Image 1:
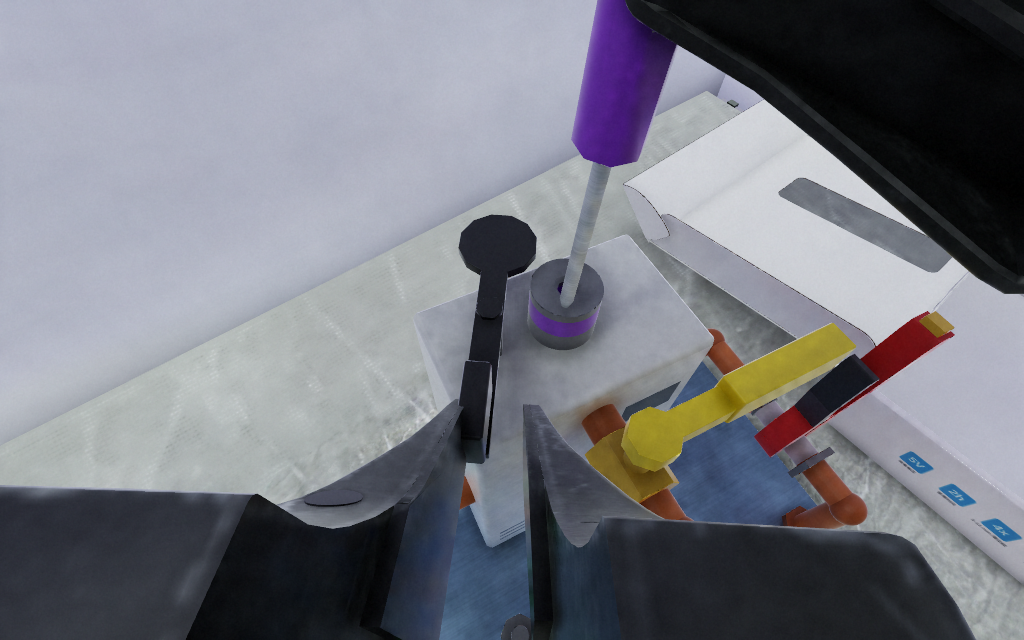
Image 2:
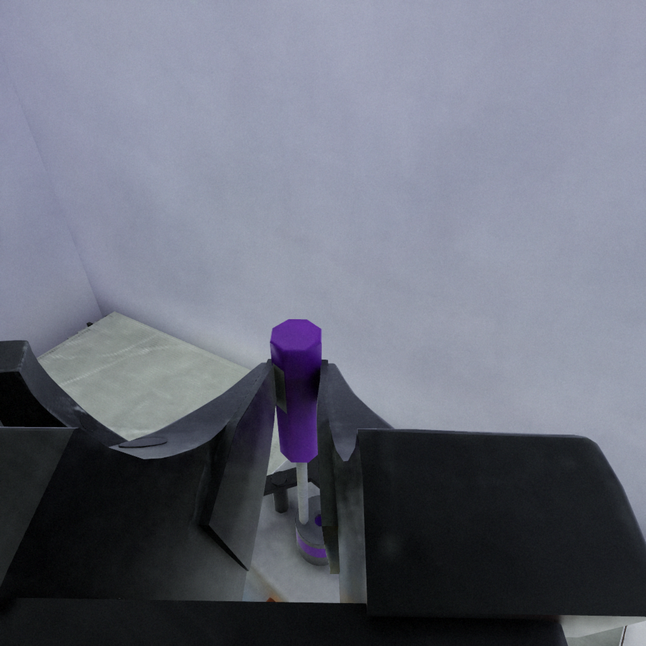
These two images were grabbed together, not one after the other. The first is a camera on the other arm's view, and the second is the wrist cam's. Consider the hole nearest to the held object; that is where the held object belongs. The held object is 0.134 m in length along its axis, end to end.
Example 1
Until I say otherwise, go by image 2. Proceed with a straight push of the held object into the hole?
No. Tilt the held object's upper end 3 degrees to the far side, pivoting on its lower end. Shift the held object 9.3 mm right and 2.1 mm to the far side. Then slide it straight in.
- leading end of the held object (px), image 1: (565, 305)
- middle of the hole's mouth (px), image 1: (567, 286)
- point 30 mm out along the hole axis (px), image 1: (576, 230)
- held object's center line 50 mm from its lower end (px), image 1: (591, 204)
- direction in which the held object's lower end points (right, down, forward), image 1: [-0.06, 0.54, 0.84]
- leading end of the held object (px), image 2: (304, 522)
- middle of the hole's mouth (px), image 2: (321, 518)
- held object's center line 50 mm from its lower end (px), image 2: (301, 471)
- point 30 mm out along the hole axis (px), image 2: (321, 487)
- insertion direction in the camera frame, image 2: [-0.01, 0.81, 0.59]
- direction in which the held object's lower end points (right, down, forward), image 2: [-0.01, 0.78, 0.63]
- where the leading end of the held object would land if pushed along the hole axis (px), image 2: (304, 523)
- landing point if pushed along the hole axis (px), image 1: (564, 306)

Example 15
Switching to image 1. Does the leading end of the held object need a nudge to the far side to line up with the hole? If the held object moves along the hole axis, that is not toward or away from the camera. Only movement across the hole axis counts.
yes

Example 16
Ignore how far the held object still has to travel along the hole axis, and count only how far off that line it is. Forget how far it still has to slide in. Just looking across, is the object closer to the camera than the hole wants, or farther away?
closer

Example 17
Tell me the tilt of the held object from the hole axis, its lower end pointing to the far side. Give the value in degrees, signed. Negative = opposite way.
0
